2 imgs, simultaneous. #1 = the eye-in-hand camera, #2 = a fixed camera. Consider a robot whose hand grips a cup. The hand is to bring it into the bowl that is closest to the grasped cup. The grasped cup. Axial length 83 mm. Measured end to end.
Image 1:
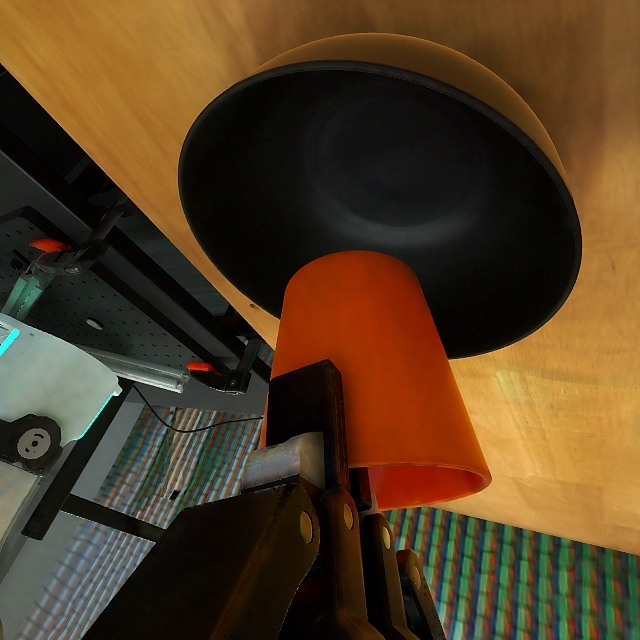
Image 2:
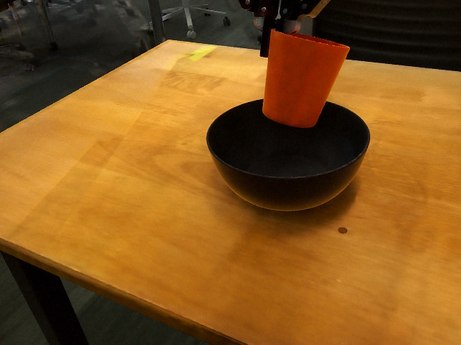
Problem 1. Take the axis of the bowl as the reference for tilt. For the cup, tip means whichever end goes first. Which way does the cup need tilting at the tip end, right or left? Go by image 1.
Right
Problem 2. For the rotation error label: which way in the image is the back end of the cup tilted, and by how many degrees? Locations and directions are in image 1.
Right, 20°
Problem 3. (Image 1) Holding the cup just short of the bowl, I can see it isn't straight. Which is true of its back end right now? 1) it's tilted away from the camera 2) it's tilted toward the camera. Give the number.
2
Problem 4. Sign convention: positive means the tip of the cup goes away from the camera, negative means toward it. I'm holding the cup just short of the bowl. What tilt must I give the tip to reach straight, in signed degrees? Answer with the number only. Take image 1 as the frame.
-4
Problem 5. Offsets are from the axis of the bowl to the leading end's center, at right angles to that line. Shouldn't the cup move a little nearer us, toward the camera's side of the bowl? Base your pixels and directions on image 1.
Yes
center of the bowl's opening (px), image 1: (358, 261)
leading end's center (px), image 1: (351, 289)
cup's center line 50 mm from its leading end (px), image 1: (361, 398)
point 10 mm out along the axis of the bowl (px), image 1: (351, 278)
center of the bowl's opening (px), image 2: (286, 131)
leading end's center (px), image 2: (288, 119)
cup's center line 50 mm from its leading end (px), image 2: (301, 72)
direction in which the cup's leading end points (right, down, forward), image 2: [-0.21, 0.90, 0.37]
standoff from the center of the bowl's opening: 14.2 mm
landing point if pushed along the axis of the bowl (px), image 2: (288, 131)
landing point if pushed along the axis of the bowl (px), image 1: (359, 264)
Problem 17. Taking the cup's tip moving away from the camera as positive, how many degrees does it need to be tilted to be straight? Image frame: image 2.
14°
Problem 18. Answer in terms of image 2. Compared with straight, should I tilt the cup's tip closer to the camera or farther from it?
Farther from the camera.
